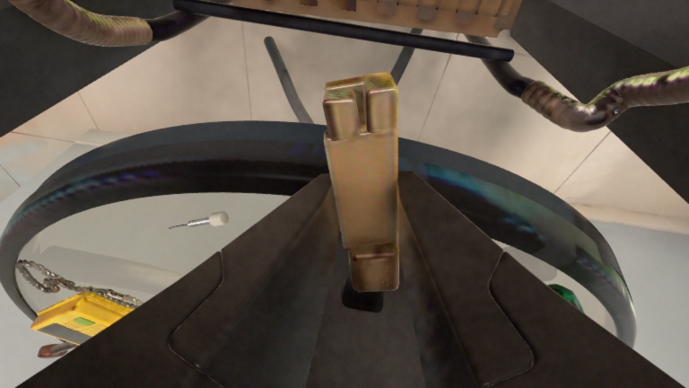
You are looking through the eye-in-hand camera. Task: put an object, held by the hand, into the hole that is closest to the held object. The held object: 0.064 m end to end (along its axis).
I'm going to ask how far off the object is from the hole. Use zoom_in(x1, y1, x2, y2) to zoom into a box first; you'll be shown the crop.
zoom_in(250, 98, 540, 388)
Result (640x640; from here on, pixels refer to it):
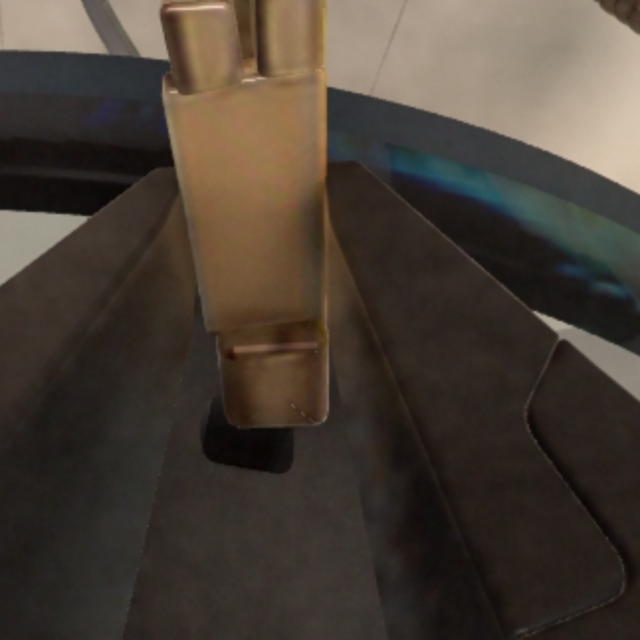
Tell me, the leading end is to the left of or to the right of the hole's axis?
right
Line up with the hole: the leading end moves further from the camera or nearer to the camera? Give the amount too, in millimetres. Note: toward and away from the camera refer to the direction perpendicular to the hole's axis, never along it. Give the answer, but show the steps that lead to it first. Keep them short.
Leading end at (275, 399), hole at (247, 432)
Gap along the axis ≈ 30.7 mm
Pushed straight in, it lands at (247, 485)
Its miss has a component of 49.8 px nearer to the camera
Scale that way ≈ 5.06 px/mm
Offset = 49.8 / 5.06 = 9.8 mm
Final answer: 9.8 mm further
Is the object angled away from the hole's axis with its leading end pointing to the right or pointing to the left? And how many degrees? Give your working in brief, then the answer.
Leading end at (275, 399)
50 mm back along its center line: (249, 108)
If it were straight, that would be at (360, 131)
The difference has a component of 113.7 px to the left
At about 10.33 px/mm, that's 113.7 / 10.33 = 11.0 mm
Its tail end leans asin(11.0 / 50) = 13° that way, so its leading end points to the right
Final answer: 13° right
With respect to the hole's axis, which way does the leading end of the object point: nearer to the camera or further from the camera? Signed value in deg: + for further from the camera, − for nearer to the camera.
-1
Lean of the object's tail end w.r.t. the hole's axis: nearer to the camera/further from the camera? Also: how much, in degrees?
1° further
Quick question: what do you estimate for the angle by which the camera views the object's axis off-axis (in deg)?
34
